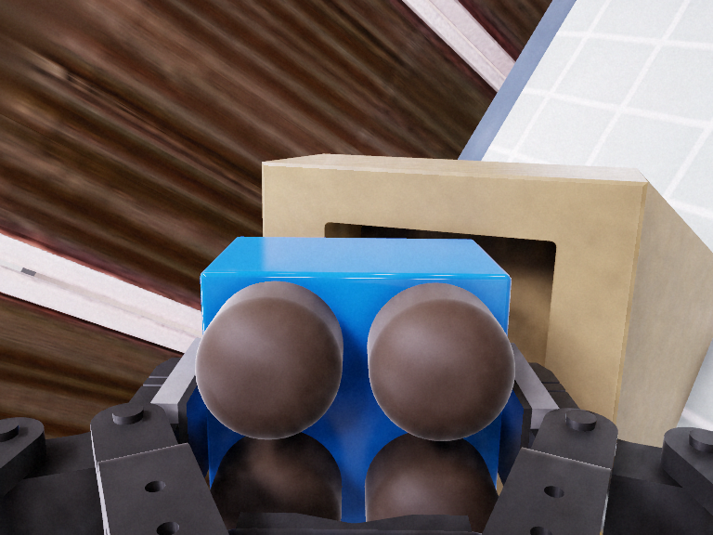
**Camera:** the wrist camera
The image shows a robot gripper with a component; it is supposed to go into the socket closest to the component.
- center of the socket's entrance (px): (427, 342)
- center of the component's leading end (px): (354, 351)
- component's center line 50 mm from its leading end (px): (354, 446)
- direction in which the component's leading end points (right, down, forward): [-0.01, -0.23, 0.97]
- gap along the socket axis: 14 mm
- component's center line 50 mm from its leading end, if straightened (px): (262, 439)
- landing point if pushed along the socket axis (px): (371, 334)
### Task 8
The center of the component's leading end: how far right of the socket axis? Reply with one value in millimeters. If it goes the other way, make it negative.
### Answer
-17
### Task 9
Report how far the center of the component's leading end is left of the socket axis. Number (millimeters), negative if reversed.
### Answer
+17
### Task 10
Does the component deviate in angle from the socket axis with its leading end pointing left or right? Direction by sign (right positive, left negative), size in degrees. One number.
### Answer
-21
